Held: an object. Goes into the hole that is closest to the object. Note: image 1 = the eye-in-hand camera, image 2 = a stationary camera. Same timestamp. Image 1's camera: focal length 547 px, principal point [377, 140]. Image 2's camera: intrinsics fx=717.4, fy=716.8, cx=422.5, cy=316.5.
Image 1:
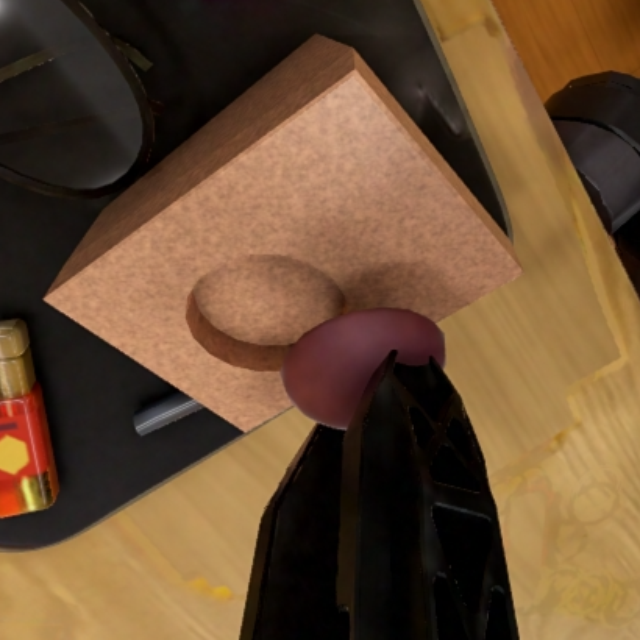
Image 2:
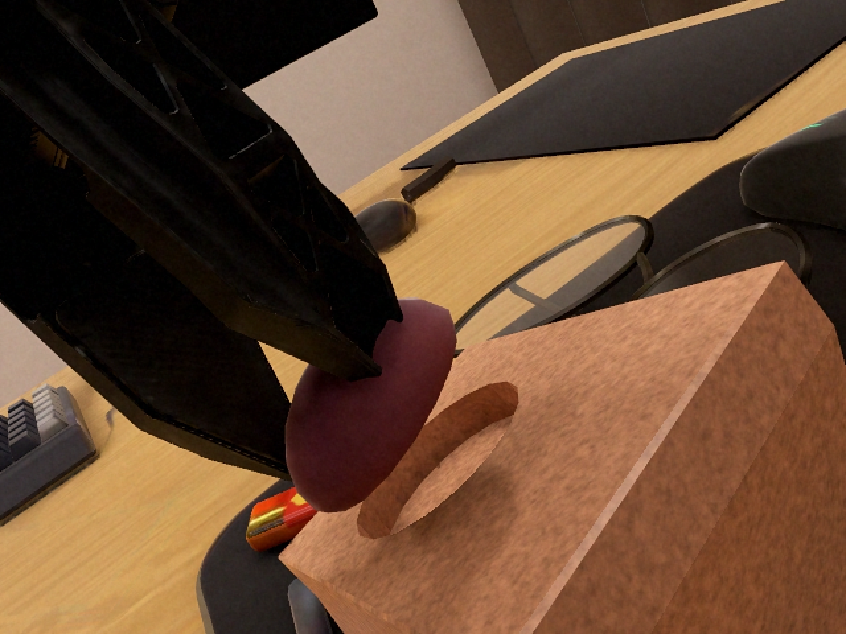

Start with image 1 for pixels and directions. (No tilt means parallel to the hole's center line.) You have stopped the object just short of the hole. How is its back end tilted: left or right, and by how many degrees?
Right, 9°

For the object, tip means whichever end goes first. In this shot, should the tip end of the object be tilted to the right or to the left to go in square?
It should be tilted to the right.

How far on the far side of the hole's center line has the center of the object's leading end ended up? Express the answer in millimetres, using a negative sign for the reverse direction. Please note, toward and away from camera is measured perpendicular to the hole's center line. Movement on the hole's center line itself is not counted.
-10.2

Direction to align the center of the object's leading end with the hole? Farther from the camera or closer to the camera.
farther

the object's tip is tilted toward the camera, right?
yes
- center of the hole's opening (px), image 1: [268, 317]
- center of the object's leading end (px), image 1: [362, 350]
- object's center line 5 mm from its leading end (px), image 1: [366, 370]
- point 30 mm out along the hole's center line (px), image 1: [254, 416]
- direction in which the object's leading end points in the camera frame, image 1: [-0.20, -0.65, 0.73]
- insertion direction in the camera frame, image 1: [-0.07, -0.48, 0.88]
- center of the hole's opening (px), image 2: [435, 455]
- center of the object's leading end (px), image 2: [390, 412]
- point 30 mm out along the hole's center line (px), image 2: [339, 351]
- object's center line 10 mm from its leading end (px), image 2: [341, 381]
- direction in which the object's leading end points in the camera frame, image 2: [0.80, 0.54, 0.25]
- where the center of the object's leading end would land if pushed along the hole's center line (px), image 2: [466, 493]
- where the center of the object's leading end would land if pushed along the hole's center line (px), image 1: [359, 291]
